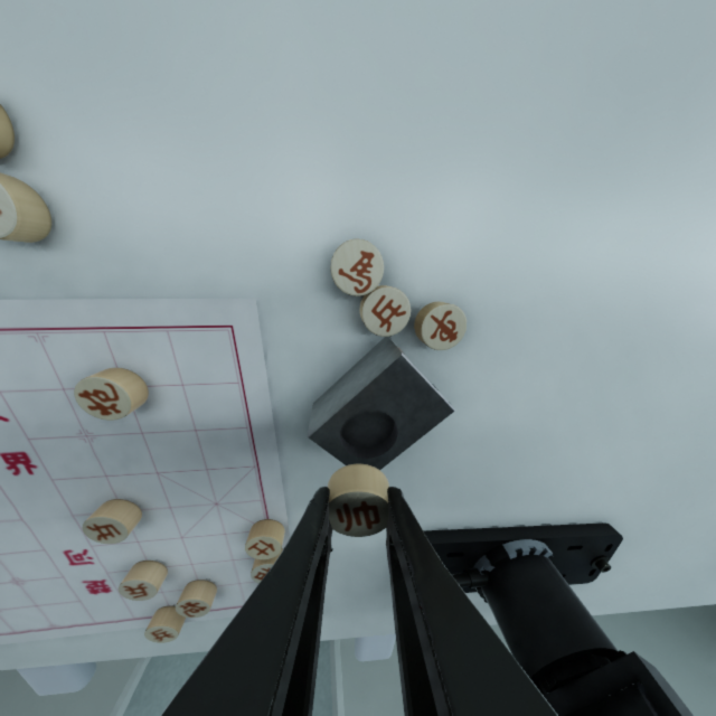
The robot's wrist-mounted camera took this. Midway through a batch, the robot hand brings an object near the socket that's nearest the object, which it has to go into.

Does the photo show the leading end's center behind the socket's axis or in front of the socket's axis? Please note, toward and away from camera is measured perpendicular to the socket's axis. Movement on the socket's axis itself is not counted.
Behind

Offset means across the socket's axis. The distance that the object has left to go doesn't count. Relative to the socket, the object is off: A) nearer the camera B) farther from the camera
B

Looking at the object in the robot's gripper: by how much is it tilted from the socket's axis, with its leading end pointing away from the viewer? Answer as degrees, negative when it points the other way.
-2

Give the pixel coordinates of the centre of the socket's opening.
(369,435)

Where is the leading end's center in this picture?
(358,485)

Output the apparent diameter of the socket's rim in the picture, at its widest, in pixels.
58 px

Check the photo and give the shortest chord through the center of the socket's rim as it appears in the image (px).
47 px

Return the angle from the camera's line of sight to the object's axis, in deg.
51 degrees

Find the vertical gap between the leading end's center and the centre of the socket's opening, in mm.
23.9 mm

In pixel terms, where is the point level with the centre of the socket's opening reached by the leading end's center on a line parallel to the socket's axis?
(354,444)

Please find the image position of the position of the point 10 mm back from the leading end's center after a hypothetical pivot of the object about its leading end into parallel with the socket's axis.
(360,508)
